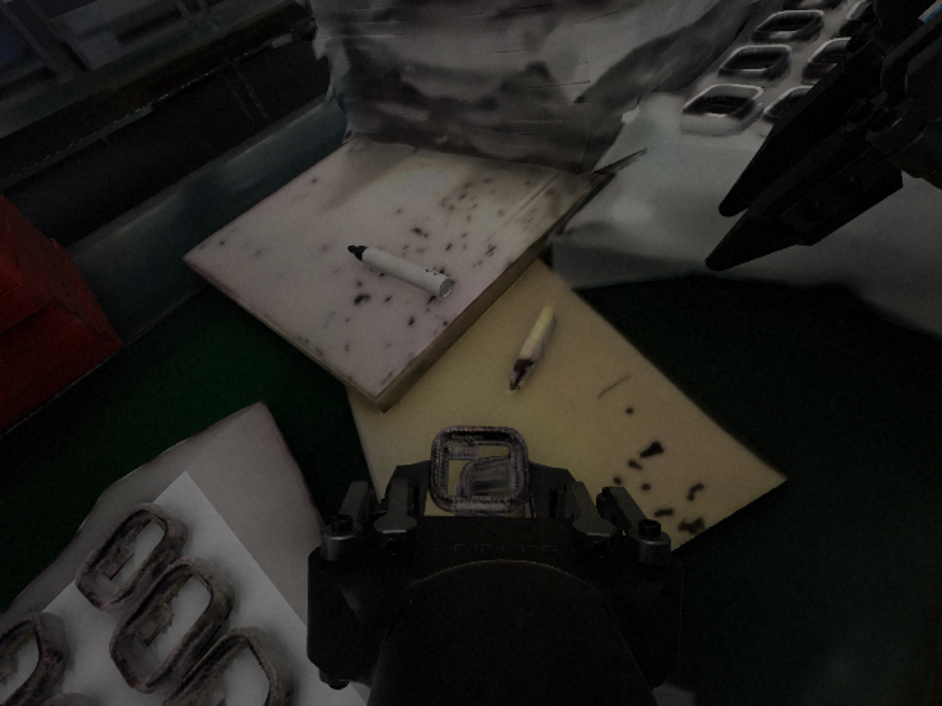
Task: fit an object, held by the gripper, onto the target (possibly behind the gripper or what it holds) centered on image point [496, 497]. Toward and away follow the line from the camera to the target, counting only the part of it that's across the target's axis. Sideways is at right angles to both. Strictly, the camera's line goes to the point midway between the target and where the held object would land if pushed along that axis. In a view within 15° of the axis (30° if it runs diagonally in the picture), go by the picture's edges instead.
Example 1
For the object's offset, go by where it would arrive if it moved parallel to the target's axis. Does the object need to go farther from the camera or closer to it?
Closer to the camera, by 11.5 mm.
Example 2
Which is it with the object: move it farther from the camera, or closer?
Move it closer to the camera, 11.5 mm.
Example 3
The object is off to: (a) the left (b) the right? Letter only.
a
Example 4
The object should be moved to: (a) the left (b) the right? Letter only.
b
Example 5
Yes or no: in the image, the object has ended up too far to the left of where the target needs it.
Yes
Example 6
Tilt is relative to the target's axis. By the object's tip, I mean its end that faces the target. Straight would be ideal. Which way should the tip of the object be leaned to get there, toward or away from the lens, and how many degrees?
Toward the lens, 8.4°
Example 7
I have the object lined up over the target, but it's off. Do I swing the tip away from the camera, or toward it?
Toward the camera.
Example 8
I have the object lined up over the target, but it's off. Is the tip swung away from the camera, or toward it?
Away from the camera.
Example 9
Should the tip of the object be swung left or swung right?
It should be swung right.
